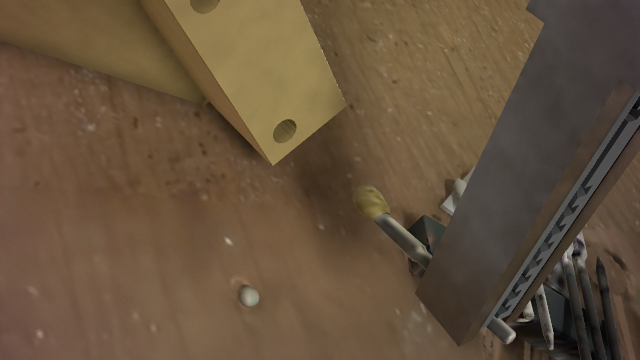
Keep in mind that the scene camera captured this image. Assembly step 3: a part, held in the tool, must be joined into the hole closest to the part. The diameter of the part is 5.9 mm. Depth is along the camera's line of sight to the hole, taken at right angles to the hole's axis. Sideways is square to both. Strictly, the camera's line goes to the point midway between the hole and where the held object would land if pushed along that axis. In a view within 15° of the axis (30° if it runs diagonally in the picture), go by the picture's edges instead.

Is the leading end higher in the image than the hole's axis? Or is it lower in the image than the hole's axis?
Higher

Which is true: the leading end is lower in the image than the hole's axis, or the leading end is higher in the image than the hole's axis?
Higher

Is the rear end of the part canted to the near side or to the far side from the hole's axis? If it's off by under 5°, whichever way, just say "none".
none

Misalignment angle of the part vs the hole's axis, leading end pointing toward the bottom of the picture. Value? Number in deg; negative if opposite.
-0.2
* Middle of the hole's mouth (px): [284, 131]
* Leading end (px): [357, 190]
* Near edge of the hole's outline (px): [277, 124]
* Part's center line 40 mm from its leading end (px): [493, 317]
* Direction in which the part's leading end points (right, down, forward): [-0.56, -0.55, 0.62]
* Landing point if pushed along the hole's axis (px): [288, 125]
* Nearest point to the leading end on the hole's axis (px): [353, 196]
